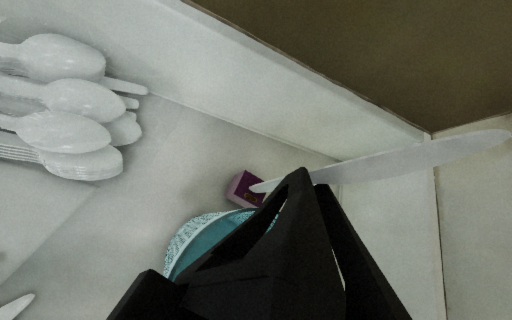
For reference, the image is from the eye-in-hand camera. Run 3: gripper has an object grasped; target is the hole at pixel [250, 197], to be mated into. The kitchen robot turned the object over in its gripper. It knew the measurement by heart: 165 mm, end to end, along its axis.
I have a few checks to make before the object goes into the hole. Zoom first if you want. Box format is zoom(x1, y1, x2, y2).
zoom(210, 130, 310, 230)
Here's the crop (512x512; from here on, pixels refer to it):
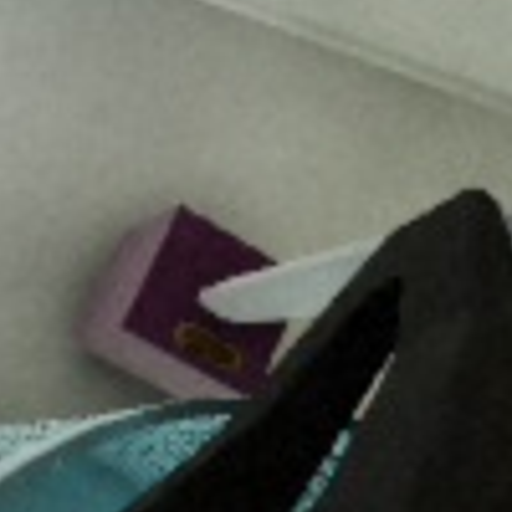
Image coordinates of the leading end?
(215, 307)
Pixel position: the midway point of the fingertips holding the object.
(494, 253)
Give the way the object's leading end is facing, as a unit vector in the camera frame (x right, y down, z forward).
[-0.40, 0.20, 0.89]
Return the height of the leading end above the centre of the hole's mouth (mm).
0.6
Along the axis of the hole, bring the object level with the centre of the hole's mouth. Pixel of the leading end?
(214, 307)
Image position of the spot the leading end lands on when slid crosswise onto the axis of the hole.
(209, 346)
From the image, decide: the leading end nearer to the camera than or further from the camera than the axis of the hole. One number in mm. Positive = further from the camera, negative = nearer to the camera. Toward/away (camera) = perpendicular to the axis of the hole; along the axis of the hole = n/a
2.5
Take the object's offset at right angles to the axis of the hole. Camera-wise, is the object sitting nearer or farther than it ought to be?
farther
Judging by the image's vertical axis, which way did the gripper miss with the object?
Up
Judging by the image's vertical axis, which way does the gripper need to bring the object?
Down
